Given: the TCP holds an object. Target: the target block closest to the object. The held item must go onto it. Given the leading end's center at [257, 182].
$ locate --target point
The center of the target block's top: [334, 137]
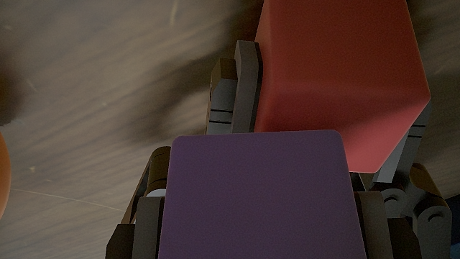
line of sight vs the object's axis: 51 deg
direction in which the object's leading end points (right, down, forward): [0.01, -0.70, 0.71]
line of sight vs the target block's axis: 57 deg
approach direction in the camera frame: [0.00, -0.83, 0.56]
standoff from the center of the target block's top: 13.6 mm
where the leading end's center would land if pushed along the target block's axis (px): [256, 140]

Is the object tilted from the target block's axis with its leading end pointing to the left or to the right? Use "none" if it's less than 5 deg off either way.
none

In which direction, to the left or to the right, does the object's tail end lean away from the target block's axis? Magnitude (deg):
1 deg right

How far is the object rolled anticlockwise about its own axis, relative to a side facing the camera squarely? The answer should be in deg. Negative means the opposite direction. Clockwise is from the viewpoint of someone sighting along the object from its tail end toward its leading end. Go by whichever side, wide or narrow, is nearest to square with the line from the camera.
0

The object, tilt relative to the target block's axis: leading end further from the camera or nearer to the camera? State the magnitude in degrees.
11 deg further

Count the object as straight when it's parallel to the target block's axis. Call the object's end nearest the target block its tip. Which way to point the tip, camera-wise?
Toward the camera.

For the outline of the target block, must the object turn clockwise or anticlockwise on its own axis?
clockwise
